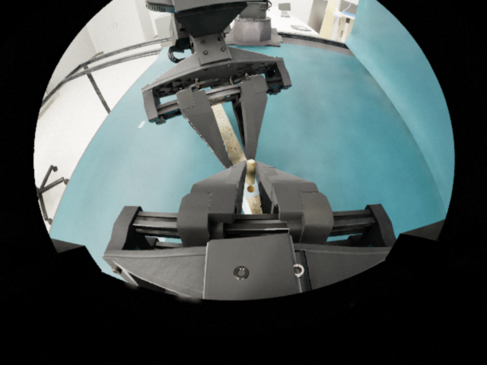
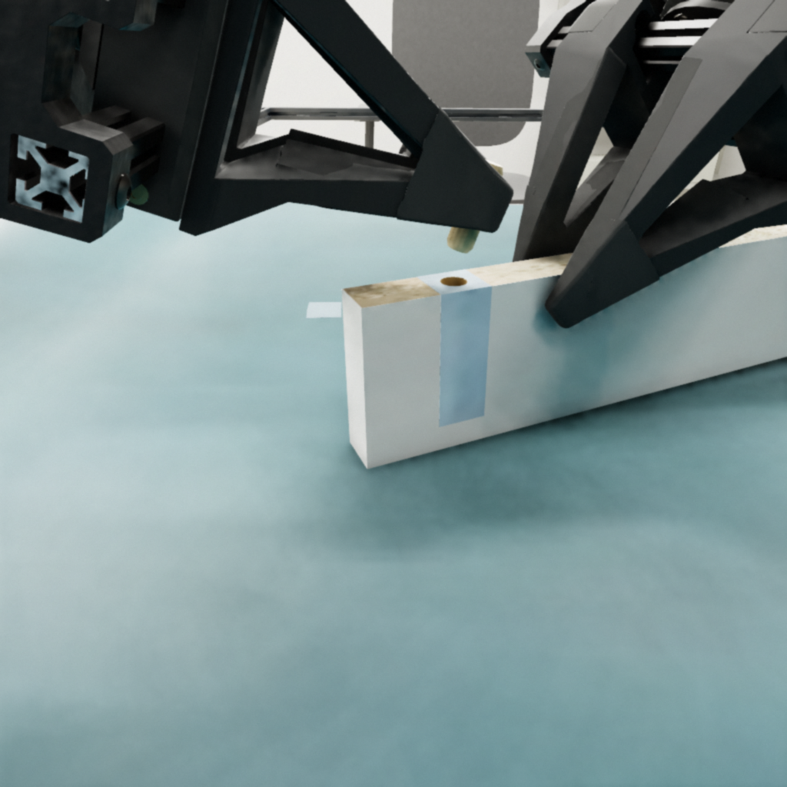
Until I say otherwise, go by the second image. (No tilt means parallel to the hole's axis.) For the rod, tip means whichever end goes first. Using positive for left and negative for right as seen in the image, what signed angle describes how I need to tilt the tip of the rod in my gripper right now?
-18°
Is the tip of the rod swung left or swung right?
It's swung left.
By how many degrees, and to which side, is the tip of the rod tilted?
18° to the left
